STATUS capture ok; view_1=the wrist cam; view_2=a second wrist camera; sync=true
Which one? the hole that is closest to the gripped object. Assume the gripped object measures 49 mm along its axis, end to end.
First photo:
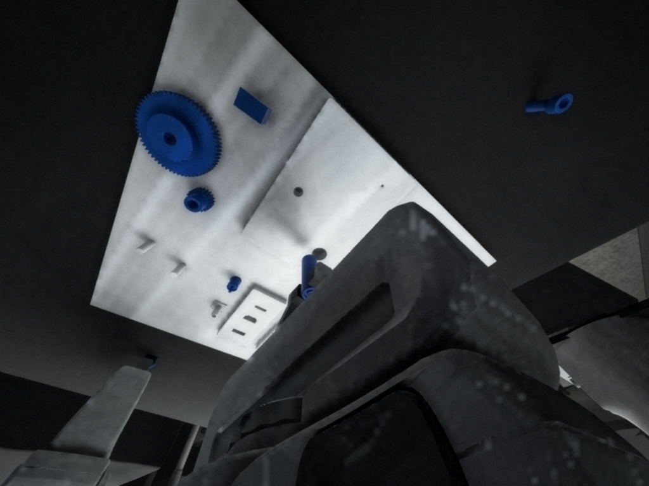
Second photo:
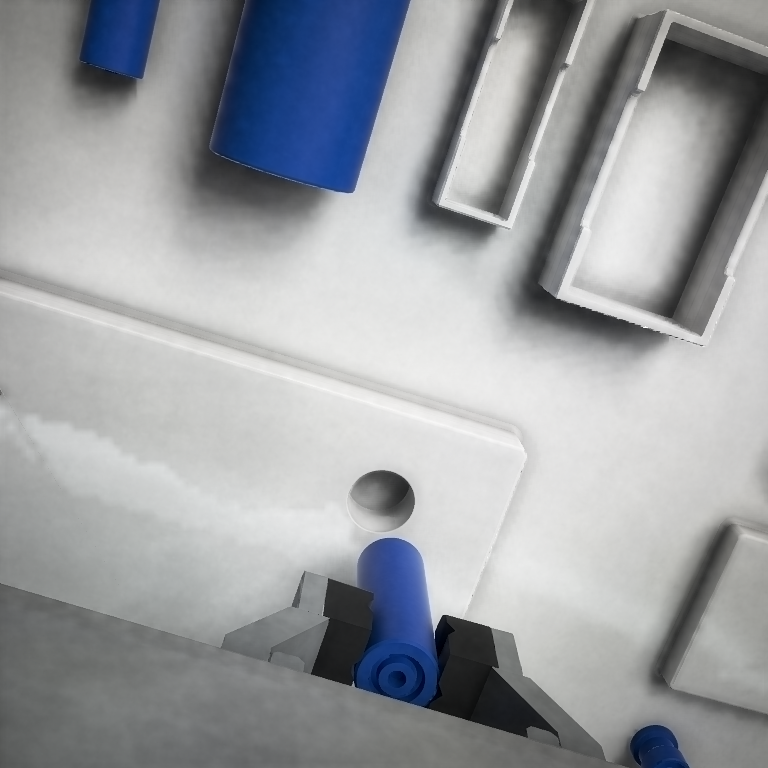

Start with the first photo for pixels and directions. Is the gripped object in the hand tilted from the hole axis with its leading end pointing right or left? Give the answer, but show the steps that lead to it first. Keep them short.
Leading end at (309, 260)
30 mm back along its center line: (310, 279)
If it were straight, that would be at (308, 279)
The difference has a component of 2.1 px right
At about 1.1 px/mm, that's 2.1 / 1.1 = 1.9 mm
Its rear end leans asin(1.9 / 30) = 4° that way, so its leading end points left
So: left

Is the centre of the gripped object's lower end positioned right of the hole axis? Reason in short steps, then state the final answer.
Leading end at (309, 260), hole at (319, 254)
Gap along the axis ≈ 15.2 mm
Pushed straight in, it lands at (309, 252)
Its miss has a component of 9.4 px left
Scale that way ≈ 0.9 px/mm
Offset = 9.4 / 0.9 = 10.4 mm
So: no

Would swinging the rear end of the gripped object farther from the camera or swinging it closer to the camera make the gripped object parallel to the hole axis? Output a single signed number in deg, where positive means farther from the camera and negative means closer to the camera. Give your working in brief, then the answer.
If it were straight, the gripped object would be seen about 36° from end-on
It's seen about 35° from end-on
Its rear end leans 36 - 35 = 1° closer to the camera, so its leading end points farther from the camera
So: 1

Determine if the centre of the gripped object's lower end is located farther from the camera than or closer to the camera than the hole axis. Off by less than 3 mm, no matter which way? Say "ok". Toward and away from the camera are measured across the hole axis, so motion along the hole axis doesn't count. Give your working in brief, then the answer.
The first photo: leading end at (309, 260), hole at (319, 254)
The second photo: leading end at (390, 568), hole at (381, 502)
Let g be the gap along the axis, d the offset away from the first photo's camera, and s the offset to the right in the first photo
s ≈ -10.5 mm
In the first photo it looks 6.7 mm out along the axis: 0.56 g + 0.83 d + 0.04 s = 6.7
In the second photo it looks 0.3 mm across the axis (right is positive): 0.98 d - 0.19 s = 0.3
Solving: g = 15.3 mm, d = -1.7 mm
So: ok
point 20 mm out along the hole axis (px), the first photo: (319, 264)
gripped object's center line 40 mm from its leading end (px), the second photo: (395, 654)
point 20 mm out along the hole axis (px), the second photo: (385, 537)
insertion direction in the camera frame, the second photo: [-0.05, -0.28, 0.96]
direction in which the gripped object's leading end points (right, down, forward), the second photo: [-0.02, -0.23, 0.97]
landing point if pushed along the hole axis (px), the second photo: (387, 540)

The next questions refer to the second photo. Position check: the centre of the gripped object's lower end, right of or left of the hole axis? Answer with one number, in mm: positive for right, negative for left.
0.3

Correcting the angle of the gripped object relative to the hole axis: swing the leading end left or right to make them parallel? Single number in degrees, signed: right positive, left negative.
-2

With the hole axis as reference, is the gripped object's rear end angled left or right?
left
